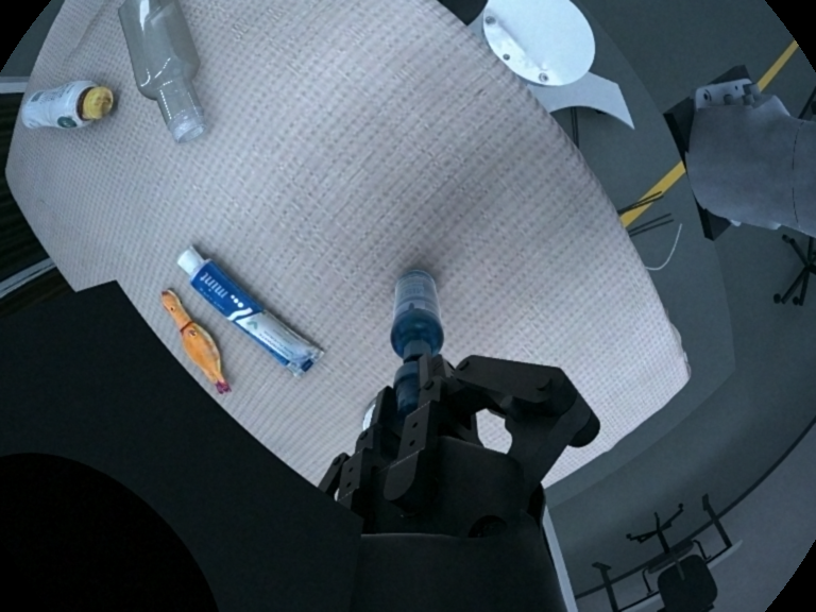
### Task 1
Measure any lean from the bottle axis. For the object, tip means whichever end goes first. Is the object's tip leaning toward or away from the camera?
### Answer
It's leaning away from the camera.
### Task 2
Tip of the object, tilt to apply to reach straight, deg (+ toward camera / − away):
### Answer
10°
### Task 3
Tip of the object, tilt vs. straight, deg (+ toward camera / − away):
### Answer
-10°
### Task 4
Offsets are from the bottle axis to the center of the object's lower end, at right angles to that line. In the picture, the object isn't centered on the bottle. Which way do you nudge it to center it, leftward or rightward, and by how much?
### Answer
Rightward, 1.5 mm
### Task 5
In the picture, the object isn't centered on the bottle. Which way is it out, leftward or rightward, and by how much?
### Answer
Leftward, 1.5 mm
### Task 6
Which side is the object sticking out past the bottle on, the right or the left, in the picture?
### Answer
left
